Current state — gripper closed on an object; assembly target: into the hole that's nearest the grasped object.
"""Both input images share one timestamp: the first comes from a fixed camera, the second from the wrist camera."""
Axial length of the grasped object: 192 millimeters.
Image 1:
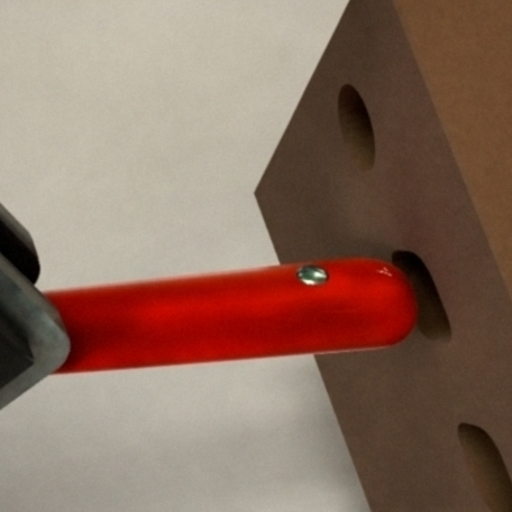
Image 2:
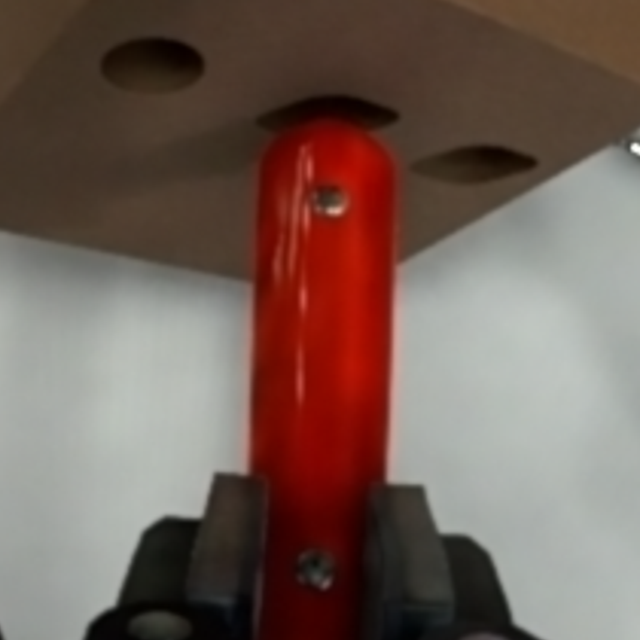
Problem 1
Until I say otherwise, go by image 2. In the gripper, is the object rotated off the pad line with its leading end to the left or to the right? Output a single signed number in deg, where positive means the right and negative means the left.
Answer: -1
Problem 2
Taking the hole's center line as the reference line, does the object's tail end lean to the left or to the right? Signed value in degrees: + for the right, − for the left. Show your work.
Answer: Leading end at (329, 126)
50 mm back along its center line: (318, 451)
If it were straight, that would be at (353, 462)
The difference has a component of 34.1 px to the left
At about 7.81 px/mm, that's 34.1 / 7.81 = 4.4 mm
Its tail end leans asin(4.4 / 50) = 5° that way, so its leading end points to the right
Answer: -5
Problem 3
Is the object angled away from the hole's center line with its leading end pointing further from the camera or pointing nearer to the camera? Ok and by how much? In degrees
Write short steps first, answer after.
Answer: If it were straight, the object would be seen about 60° from end-on
It's seen about 54° from end-on
Its tail end leans 60 - 54 = 6° nearer to the camera, so its leading end points further from the camera
Answer: 6 degrees further
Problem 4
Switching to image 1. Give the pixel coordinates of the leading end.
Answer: (413, 297)
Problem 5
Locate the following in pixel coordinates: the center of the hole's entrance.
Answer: (421, 296)
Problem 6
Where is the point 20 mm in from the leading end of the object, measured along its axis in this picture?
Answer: (288, 311)
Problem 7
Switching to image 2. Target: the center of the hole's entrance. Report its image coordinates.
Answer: (328, 119)
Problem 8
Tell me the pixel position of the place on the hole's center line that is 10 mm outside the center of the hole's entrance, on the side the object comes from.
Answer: (332, 179)
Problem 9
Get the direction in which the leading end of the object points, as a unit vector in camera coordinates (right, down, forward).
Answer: [0.05, -0.89, 0.45]
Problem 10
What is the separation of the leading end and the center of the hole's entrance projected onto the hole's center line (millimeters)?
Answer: 1.4
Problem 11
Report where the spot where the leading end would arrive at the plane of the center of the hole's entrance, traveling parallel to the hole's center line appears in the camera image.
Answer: (329, 118)
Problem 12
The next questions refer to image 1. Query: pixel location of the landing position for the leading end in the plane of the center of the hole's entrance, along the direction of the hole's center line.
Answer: (421, 295)
